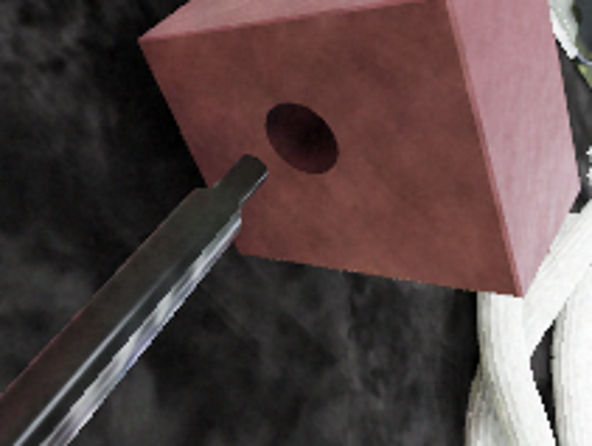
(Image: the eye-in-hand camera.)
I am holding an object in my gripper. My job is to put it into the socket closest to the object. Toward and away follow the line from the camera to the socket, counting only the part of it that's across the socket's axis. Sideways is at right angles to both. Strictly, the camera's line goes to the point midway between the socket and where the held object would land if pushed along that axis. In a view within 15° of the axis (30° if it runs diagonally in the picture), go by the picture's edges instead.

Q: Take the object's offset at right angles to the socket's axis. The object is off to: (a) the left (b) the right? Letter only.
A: a

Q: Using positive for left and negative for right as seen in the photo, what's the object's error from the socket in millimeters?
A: +2.5 mm

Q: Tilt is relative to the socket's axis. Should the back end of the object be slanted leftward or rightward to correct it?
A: It should be slanted leftward.

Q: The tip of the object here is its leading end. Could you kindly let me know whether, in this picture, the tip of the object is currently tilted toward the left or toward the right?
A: The tip is tilted toward the left.

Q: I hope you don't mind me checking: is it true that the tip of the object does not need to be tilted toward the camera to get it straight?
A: No

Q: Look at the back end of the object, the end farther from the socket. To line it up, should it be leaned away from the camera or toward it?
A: Away

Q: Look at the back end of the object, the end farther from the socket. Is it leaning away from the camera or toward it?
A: Toward it
